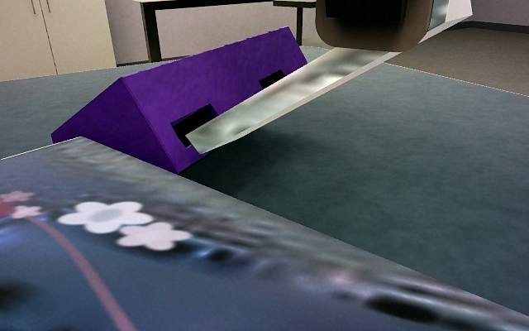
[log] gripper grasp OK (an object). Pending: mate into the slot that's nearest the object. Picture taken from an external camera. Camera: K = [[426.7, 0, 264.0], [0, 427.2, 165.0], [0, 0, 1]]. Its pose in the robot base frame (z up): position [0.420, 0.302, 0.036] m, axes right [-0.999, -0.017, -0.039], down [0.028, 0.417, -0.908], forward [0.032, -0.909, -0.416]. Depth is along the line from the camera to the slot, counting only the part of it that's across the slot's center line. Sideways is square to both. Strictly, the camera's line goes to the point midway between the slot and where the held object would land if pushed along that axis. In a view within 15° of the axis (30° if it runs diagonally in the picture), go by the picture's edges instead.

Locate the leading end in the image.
(210, 138)
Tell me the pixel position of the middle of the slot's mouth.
(199, 124)
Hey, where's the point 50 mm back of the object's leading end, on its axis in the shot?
(344, 63)
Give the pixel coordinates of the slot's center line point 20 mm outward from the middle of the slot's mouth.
(241, 100)
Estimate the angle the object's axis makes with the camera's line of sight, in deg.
50°
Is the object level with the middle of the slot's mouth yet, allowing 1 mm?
No
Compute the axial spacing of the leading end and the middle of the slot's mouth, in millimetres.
6.8 mm
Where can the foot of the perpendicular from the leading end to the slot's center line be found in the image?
(212, 116)
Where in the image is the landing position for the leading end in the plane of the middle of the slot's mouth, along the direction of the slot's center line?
(196, 146)
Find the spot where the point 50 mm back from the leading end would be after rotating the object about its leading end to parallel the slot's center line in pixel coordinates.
(344, 66)
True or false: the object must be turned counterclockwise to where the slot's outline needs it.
True
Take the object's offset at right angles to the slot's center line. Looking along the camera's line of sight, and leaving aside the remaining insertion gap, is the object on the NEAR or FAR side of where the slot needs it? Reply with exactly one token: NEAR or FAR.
NEAR
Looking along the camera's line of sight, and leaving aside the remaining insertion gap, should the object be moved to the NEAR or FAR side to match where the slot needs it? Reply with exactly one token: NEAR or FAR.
FAR
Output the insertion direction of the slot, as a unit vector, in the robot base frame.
[0.77, -0.38, -0.51]
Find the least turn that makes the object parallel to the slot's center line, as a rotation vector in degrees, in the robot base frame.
[-1, 0, -1]
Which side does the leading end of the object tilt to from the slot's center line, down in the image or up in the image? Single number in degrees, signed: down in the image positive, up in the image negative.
1
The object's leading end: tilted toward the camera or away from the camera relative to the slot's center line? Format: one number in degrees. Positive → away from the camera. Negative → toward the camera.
-1
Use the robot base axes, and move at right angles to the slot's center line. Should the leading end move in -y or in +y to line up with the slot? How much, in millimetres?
-y, 7.3 mm
